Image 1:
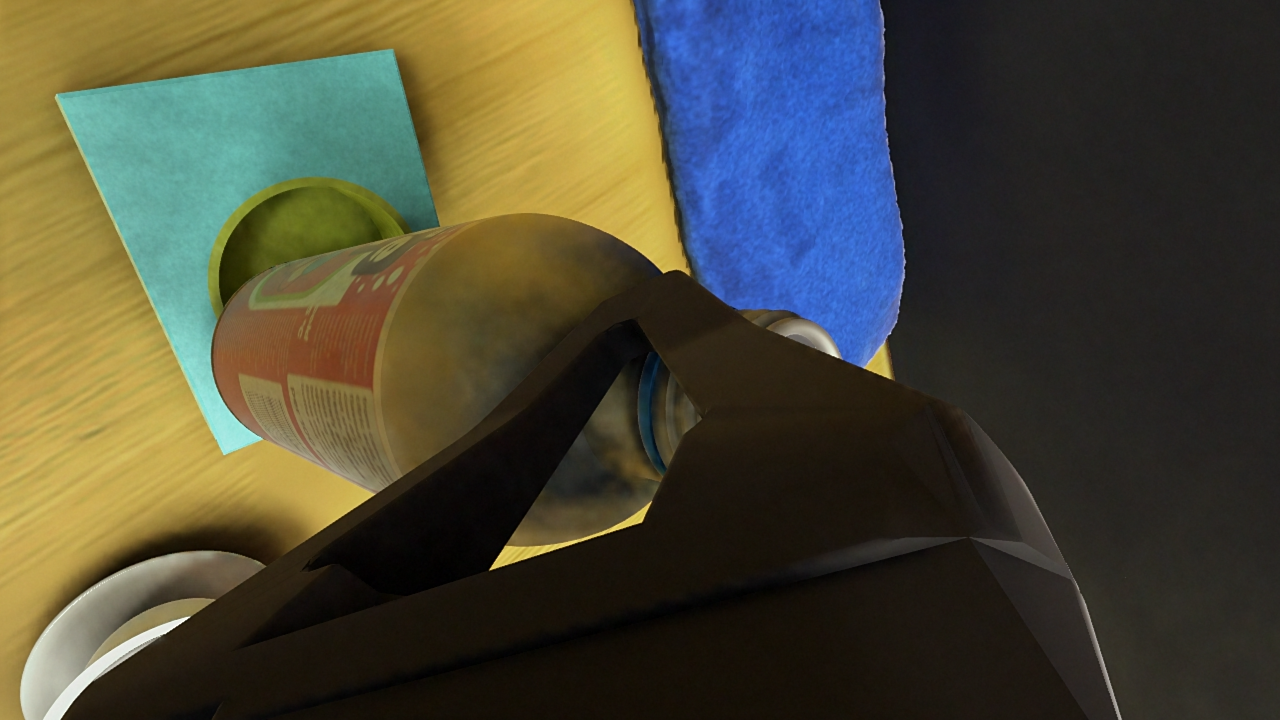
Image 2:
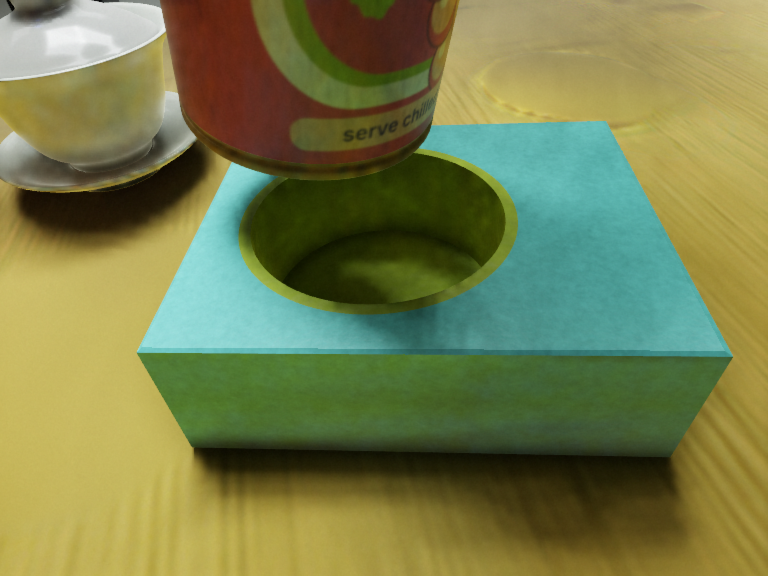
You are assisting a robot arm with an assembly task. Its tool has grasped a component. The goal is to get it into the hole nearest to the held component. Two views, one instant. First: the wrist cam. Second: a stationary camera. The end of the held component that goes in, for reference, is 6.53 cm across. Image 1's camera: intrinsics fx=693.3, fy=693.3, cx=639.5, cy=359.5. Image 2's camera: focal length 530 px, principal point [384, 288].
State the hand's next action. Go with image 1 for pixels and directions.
Swing the component's back end 4.0 deg to the left and 11.3 deg toward the bottom of the picture, pivoting on its leading end. Move the component 12.1 mm to the right and 19.5 mm toward the top of the picture. Then guide it straight in.
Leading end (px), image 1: [319, 354]
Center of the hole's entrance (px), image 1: [326, 281]
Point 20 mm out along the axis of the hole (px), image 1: [343, 291]
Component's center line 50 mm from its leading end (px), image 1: [376, 361]
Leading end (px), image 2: [310, 103]
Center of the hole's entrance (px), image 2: [377, 214]
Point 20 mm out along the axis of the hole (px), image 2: [372, 148]
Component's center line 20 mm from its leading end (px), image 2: [312, 26]
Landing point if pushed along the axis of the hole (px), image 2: [323, 185]
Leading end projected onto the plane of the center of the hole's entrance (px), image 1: [299, 338]

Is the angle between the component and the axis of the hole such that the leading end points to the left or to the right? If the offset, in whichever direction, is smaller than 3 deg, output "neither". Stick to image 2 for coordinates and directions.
Left
